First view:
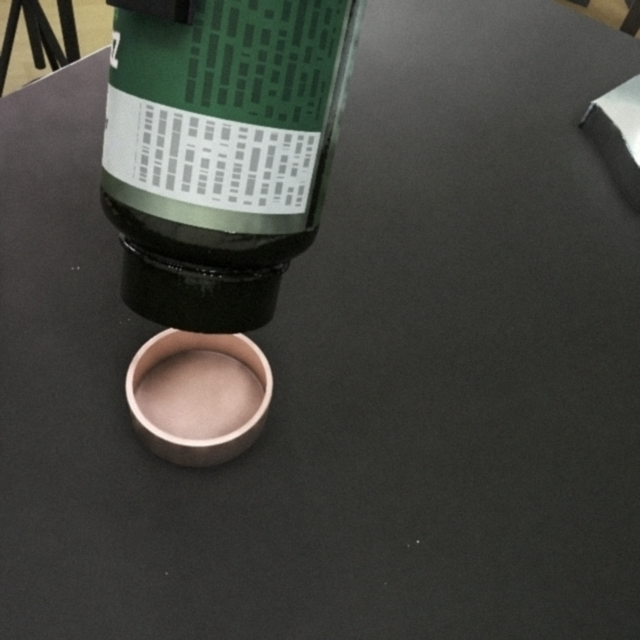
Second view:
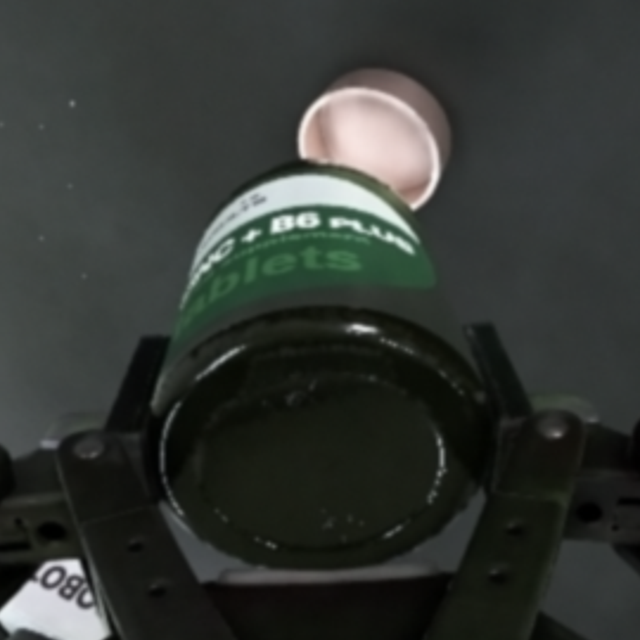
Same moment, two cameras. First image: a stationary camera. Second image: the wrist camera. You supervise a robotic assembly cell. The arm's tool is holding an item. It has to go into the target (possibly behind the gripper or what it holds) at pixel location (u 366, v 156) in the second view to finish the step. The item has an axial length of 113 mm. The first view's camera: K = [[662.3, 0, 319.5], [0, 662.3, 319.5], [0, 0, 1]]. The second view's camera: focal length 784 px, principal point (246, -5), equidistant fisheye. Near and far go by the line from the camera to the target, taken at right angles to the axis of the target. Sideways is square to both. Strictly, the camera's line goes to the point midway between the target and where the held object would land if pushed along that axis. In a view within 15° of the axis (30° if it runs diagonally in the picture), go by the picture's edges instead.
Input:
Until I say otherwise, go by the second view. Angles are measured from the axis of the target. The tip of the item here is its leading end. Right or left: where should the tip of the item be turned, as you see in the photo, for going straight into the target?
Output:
right
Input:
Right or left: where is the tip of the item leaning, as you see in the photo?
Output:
left
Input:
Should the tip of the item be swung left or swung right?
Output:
It should be swung right.
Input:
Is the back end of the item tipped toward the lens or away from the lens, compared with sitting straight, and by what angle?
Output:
Toward the lens, 25.3°
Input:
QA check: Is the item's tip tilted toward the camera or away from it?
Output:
The tip is tilted 25.3° away from the camera.
